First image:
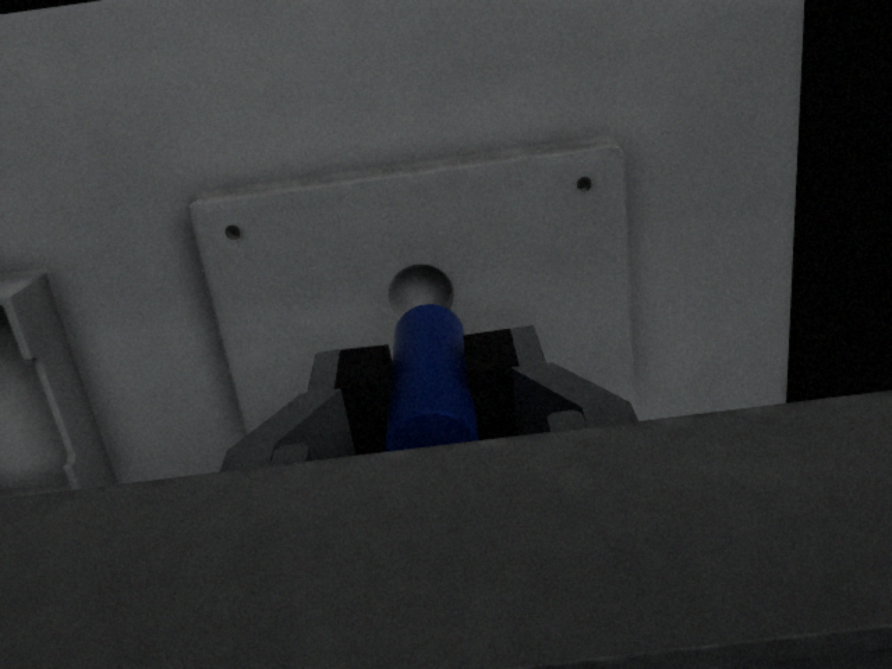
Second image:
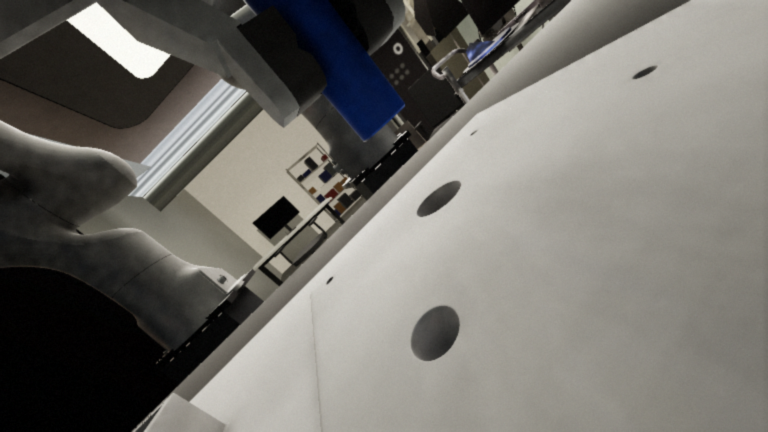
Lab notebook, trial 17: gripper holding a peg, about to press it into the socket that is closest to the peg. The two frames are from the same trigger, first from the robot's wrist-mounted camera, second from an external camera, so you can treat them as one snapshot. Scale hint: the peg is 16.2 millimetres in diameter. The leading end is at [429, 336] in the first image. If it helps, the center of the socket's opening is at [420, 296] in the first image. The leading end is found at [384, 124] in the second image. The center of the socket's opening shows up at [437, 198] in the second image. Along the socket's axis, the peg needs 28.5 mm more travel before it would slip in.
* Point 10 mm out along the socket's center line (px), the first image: [421, 308]
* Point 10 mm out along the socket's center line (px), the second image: [418, 175]
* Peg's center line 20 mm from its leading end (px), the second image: [337, 65]
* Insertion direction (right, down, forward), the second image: [0.65, 0.72, 0.25]
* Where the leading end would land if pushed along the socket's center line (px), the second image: [441, 194]
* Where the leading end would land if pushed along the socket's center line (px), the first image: [427, 296]

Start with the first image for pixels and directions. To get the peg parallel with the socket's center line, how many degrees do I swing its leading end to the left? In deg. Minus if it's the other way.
1

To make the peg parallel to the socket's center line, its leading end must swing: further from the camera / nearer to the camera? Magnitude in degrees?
2° further

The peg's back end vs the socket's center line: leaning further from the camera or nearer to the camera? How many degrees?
2° further

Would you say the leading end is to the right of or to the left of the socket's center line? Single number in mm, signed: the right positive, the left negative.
1.7

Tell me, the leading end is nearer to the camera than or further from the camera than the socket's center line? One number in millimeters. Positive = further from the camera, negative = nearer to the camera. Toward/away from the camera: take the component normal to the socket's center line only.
0.3

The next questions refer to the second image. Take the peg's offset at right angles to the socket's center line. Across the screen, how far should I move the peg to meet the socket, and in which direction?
1.7 mm to the left

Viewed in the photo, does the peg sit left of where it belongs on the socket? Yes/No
No

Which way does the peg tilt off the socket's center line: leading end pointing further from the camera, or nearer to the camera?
Further

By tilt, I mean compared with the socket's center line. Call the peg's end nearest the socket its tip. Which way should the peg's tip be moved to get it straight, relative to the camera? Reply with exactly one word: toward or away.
toward
